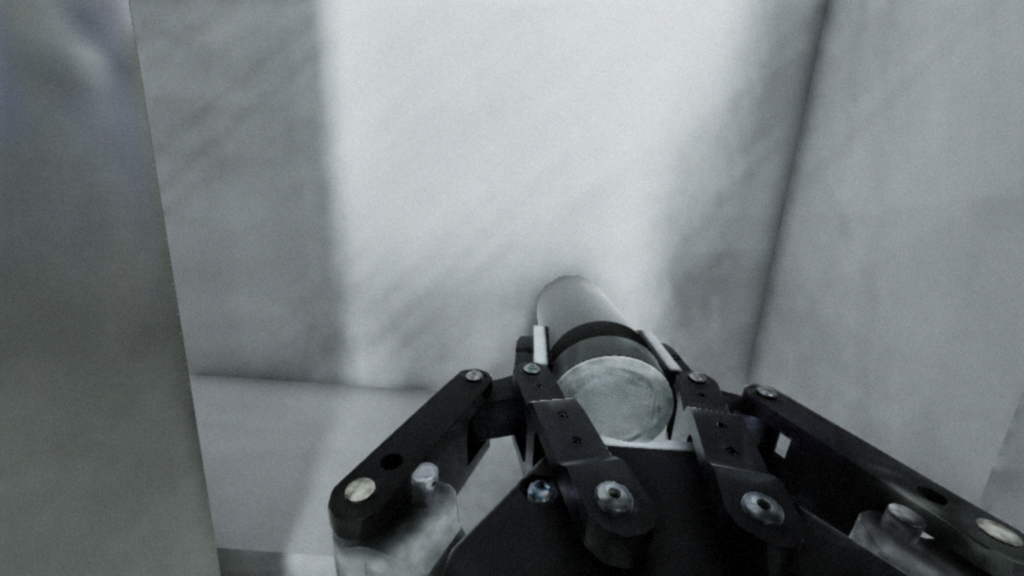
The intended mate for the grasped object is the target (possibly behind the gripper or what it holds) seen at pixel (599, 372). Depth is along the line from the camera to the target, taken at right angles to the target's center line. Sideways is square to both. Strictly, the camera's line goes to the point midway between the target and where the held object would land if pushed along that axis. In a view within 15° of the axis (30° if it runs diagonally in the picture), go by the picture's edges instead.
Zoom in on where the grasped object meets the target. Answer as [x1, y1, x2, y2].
[470, 230, 700, 460]
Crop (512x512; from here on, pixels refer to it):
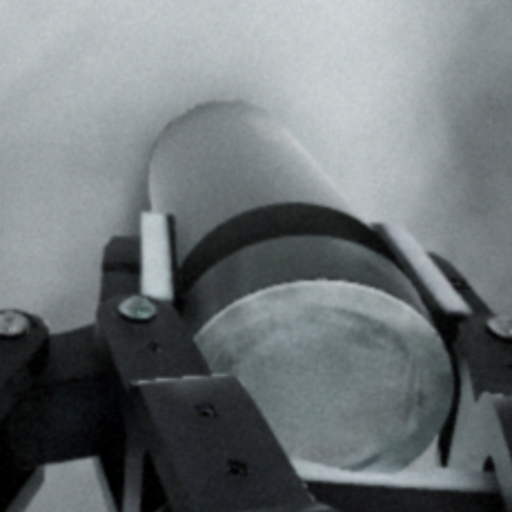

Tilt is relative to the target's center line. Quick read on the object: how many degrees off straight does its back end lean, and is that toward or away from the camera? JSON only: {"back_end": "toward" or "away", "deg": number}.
{"back_end": "away", "deg": 9.0}

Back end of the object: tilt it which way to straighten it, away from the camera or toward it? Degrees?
Toward the camera, 9.0°

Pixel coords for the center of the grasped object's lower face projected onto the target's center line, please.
(293, 330)

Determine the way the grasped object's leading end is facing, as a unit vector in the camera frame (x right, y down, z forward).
[0.06, -0.40, 0.92]

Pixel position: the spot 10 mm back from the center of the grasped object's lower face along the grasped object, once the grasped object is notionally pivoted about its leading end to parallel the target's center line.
(310, 375)

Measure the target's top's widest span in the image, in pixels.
245

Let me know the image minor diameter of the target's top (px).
220

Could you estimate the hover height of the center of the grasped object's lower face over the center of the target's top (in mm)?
5

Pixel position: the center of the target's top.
(287, 317)

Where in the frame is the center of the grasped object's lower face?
(297, 343)

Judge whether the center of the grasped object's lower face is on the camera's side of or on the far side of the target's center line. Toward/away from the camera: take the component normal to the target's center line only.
Far side

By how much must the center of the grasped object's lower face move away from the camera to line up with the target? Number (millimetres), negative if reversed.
-2

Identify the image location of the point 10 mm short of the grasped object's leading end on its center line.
(307, 385)

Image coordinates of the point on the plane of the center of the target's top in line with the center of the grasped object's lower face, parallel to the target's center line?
(291, 329)

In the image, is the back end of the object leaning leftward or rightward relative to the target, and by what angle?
Leftward, 5.7°

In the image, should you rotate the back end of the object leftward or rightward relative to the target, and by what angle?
Rightward, 5.7°
